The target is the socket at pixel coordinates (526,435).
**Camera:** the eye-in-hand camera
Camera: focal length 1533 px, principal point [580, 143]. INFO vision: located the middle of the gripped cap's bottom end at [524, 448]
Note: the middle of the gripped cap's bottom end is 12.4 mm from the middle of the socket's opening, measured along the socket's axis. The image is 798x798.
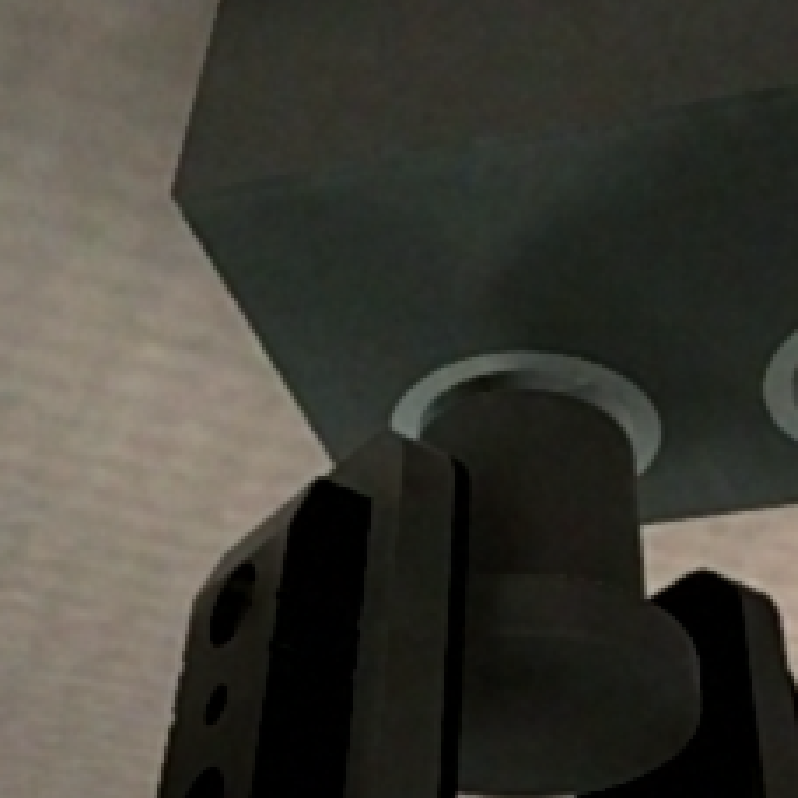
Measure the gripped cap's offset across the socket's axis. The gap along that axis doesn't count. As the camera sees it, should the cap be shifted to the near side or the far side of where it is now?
the far side
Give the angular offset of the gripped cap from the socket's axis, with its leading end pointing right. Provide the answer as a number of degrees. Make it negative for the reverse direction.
0
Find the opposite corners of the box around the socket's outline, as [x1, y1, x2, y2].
[417, 369, 633, 496]
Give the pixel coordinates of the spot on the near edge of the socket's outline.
[527, 369]
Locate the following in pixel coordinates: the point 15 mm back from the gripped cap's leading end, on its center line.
[522, 589]
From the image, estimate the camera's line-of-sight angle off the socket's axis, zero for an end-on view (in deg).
55
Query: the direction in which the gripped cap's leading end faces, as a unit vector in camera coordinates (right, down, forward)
[-0.01, -0.69, 0.72]
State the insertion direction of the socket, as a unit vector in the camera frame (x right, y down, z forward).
[-0.01, -0.69, 0.72]
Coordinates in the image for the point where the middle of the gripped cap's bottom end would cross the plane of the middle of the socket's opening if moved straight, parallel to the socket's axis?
[526, 346]
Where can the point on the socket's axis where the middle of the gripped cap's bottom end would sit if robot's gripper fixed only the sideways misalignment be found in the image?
[524, 536]
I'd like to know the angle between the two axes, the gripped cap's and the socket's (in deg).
0
